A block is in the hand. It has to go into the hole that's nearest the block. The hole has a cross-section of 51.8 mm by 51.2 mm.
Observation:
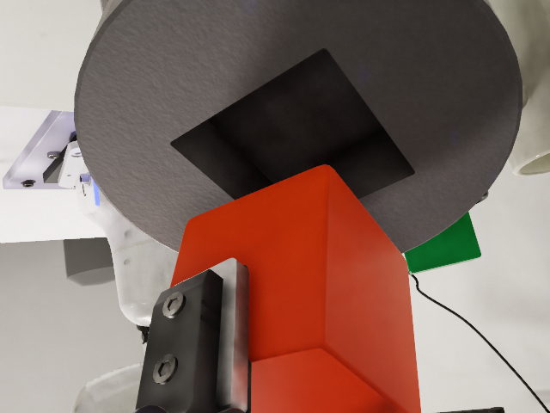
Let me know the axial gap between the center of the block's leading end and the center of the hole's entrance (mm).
12.6
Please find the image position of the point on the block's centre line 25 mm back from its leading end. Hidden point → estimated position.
(294, 313)
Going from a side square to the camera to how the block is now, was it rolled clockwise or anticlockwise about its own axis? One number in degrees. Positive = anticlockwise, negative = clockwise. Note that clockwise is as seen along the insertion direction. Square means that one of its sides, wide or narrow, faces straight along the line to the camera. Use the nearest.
35
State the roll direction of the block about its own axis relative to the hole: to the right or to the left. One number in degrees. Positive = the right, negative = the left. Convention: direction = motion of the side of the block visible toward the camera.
1
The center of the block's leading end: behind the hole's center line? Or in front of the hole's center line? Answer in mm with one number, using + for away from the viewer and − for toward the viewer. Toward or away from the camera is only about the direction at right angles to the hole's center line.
21.9
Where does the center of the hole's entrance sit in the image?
(296, 158)
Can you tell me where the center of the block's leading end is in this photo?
(299, 240)
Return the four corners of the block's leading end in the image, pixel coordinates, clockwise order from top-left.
(185, 218), (328, 160), (408, 260), (278, 297)
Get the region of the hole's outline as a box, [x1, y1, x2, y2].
[168, 46, 416, 236]
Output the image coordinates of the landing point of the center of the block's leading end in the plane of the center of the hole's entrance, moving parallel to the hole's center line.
(297, 208)
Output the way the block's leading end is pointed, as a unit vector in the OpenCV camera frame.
[0.08, -0.76, 0.65]
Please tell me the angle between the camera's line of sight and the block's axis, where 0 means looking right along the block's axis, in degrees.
53
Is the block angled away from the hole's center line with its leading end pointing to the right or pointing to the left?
Right
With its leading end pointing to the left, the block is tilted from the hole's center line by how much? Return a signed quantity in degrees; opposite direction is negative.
-5
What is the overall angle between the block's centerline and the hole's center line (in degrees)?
5
